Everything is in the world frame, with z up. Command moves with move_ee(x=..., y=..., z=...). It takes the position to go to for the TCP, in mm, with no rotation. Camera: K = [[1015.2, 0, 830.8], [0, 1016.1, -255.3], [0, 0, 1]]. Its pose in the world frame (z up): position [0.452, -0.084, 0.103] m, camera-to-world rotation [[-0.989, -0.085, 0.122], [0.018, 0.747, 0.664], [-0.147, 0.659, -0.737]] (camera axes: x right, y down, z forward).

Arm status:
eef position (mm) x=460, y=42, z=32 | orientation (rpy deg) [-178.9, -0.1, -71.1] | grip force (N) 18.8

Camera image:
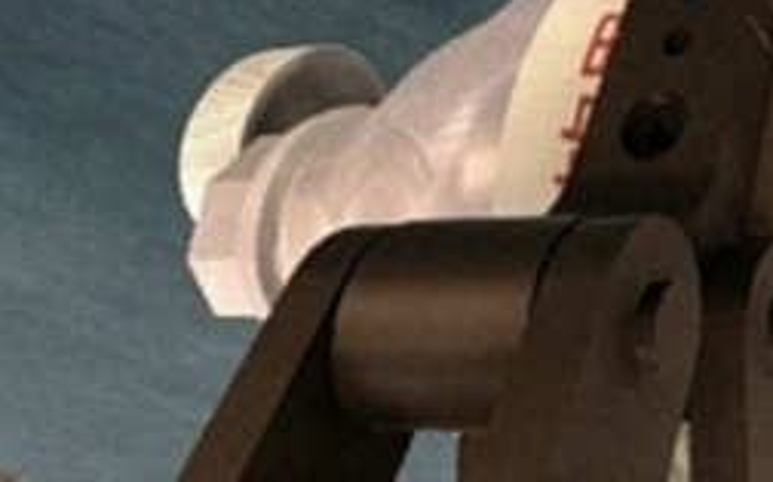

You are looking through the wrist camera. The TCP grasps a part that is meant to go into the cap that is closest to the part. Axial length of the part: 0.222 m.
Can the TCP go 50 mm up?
move_ee(x=460, y=42, z=82)
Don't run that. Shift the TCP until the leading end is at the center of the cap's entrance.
move_ee(x=461, y=46, z=17)
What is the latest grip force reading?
18.8 N
